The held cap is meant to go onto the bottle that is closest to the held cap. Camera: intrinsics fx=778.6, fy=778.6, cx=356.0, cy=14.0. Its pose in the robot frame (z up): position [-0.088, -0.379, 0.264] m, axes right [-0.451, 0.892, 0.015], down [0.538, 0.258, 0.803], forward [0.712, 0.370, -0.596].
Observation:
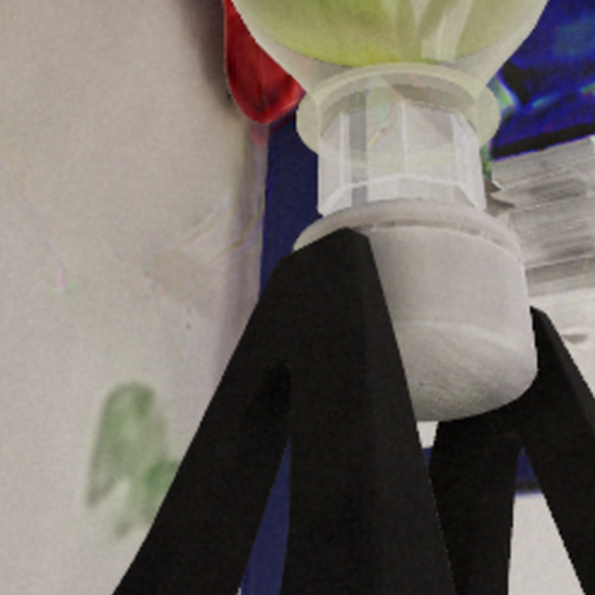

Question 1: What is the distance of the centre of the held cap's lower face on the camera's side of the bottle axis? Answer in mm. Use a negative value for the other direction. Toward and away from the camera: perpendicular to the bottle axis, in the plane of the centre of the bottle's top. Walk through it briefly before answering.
Leading end at [405, 260], bottle at [402, 209]
Gap along the axis ≈ 9.2 mm
Pushed straight on, it lands at [402, 196]
Its miss has a component of 13.3 px toward the camera
Scale that way ≈ 2.76 px/mm
Offset = 13.3 / 2.76 = 4.8 mm
Answer: 4.8
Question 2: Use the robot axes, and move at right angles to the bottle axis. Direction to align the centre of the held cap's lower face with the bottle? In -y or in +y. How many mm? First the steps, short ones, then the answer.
Move right ≈ -0.1 mm, along [-0.51, 0.86, 0.00]
Move away from the camera ≈ 4.8 mm, along [0.86, 0.51, 0.00]
y: -0.1 × 0.86 + 4.8 × 0.51 = 2.4 mm
Answer: +y, 2.4 mm
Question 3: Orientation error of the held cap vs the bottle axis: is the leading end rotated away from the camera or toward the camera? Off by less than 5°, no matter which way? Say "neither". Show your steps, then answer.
Leading end at [405, 260]
10 mm back along its center line: [408, 334]
If it were straight, that would be at [409, 338]
The difference has a component of 3.3 px toward the camera
At about 2.07 px/mm, that's 3.3 / 2.07 = 1.6 mm
Its tail end leans asin(1.6 / 10) = 9° that way, so its leading end points away from the camera
Answer: away
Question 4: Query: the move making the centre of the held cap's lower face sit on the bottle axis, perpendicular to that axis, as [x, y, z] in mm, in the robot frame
[4.2, 2.4, 0.0]
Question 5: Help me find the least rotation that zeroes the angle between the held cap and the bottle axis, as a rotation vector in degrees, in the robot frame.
[-5, 8, 0]
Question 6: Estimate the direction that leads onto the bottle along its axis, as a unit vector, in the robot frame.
[0.00, 0.00, -1.00]
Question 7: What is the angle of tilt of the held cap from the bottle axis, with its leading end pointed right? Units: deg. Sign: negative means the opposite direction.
1
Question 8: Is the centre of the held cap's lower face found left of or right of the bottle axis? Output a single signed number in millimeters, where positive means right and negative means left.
0.1
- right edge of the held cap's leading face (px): [520, 257]
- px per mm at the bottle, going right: 6.8
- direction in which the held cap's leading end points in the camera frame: [0.01, -0.70, 0.72]
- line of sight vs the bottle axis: 68°
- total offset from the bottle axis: 4.8 mm
